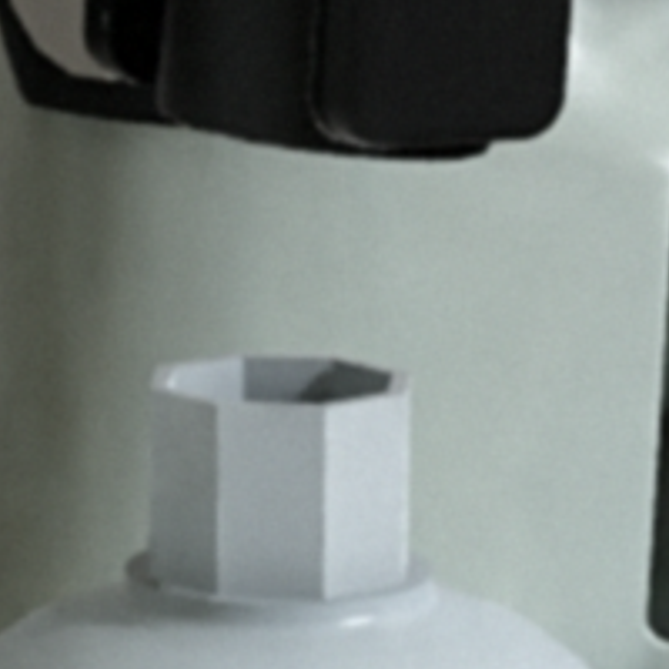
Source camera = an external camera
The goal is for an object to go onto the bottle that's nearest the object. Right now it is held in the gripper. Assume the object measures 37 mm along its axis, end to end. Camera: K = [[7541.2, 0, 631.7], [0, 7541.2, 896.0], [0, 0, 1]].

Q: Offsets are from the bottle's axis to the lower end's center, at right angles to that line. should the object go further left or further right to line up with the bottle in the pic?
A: further left
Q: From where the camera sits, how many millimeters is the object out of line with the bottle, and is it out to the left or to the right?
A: 3.3 mm, to the right
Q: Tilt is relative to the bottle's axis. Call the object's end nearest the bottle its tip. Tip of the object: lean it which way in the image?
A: Right
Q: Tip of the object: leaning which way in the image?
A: Left
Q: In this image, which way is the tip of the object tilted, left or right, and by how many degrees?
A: Left, 6 degrees
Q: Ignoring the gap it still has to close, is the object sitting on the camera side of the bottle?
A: Yes
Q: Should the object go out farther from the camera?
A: Yes
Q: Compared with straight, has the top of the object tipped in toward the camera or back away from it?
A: It has tipped 3 degrees back away from the camera.
